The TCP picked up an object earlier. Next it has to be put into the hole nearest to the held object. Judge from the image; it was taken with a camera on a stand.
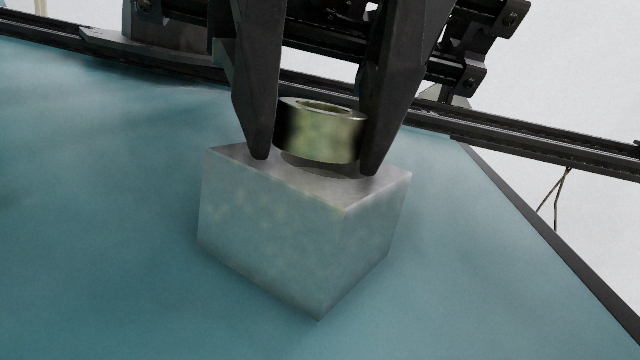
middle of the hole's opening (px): (326,161)
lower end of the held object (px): (315,149)
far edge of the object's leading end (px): (317,140)
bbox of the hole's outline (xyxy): [280, 146, 371, 179]
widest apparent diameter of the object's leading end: 89 px
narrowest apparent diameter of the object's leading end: 20 px
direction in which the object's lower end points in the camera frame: [-0.20, 0.93, 0.30]
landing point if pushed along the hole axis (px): (312,162)
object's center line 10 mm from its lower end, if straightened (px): (322,114)
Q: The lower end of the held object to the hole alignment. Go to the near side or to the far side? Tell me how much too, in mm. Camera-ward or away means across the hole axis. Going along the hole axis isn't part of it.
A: far side, 3.6 mm
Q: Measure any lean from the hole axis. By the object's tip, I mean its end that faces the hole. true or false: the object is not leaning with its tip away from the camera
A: true
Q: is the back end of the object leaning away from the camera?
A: yes
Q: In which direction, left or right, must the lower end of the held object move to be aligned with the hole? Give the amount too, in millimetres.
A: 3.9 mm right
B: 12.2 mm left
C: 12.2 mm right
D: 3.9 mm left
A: A
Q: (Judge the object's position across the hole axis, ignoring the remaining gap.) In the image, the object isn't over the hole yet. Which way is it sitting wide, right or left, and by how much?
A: Left, 3.9 mm
